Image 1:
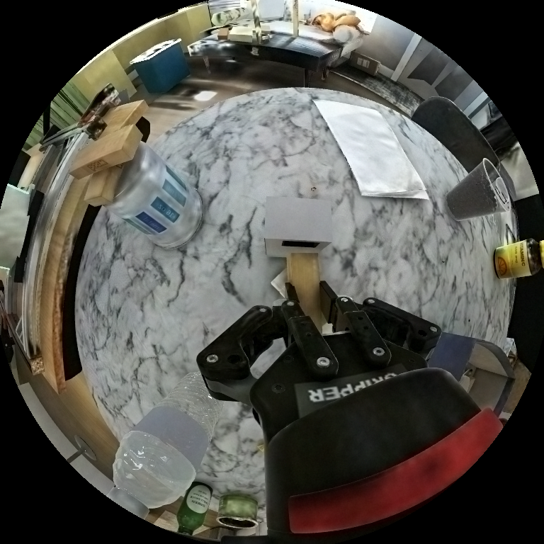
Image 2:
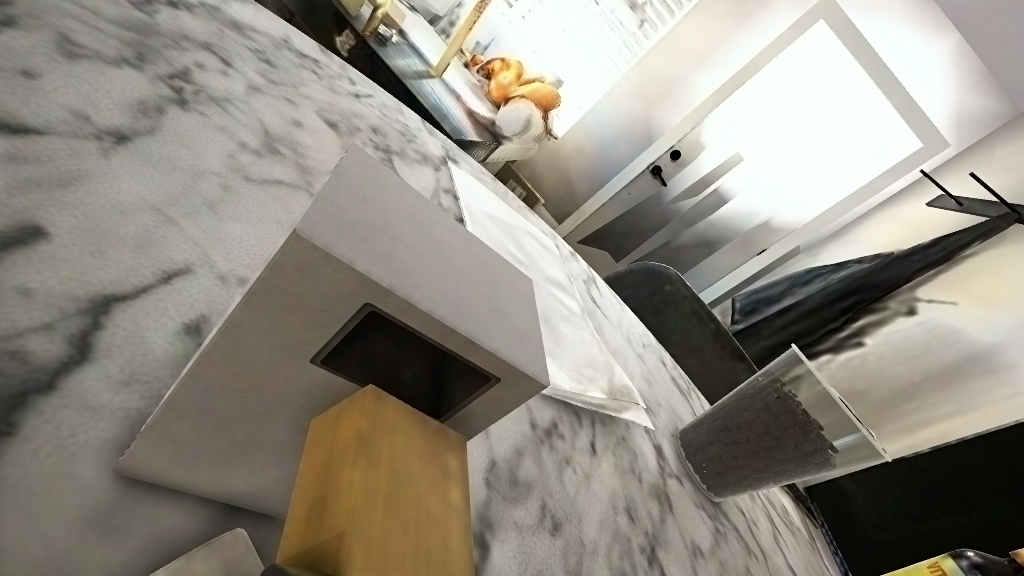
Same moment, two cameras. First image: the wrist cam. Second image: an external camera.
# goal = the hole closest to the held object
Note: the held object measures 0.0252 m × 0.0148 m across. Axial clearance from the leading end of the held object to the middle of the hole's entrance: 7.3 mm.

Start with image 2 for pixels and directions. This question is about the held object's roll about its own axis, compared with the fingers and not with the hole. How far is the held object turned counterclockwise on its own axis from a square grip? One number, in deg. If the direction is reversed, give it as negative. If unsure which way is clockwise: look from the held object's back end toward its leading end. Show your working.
Across its leading end, its midline runs from (339, 400) to (439, 451)
Square in the fingers, that would run from (331, 406) to (446, 447)
So it's rolled about 10° clockwise
=> -10
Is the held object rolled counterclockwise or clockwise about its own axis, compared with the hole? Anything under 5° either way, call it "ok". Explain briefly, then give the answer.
Across its leading end, its midline runs from (339, 400) to (439, 451)
Matched to the hole, that would run from (331, 407) to (447, 446)
So it's rolled about 10° clockwise
=> Clockwise
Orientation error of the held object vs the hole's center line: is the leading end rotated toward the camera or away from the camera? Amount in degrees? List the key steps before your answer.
Leading end at (394, 428)
20 mm back along its center line: (384, 547)
If it were straight, that would be at (373, 546)
The difference has a component of 1.4 px away from the camera
At about 2.78 px/mm, that's 1.4 / 2.78 = 0.5 mm
Its back end leans asin(0.5 / 20) = 1° that way, so its leading end points toward the camera
=> Toward, 1°
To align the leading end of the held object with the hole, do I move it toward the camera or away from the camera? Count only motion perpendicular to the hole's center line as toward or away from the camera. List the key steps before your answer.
Image 2: leading end at (394, 428), hole at (409, 371)
Image 1: leading end at (302, 254), hole at (300, 244)
Let g be the gap along the axis, d the offset away from image 2's camera, and s the offset to the right in image 2
s ≈ -1.0 mm
In image 2 it looks 10.6 mm out along the axis: 0.76 g + 0.65 d + 0.01 s = 10.6
In image 1 it looks 8.9 mm out along the axis: 0.97 g + 0.22 d - 0.08 s = 8.9
Solving: g = 7.3 mm, d = 7.7 mm
=> Toward
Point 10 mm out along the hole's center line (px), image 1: (299, 255)
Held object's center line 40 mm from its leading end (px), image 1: (304, 299)
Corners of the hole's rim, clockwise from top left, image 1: (284, 241), (318, 242), (313, 247), (283, 245)
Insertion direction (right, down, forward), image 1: [0.04, -1.00, 0.09]
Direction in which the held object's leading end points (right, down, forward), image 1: [-0.04, -0.99, 0.11]
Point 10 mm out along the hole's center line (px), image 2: (402, 416)
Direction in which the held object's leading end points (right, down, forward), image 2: [-0.14, -0.64, 0.75]
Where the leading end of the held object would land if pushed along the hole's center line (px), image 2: (399, 396)
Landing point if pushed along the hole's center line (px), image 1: (302, 246)
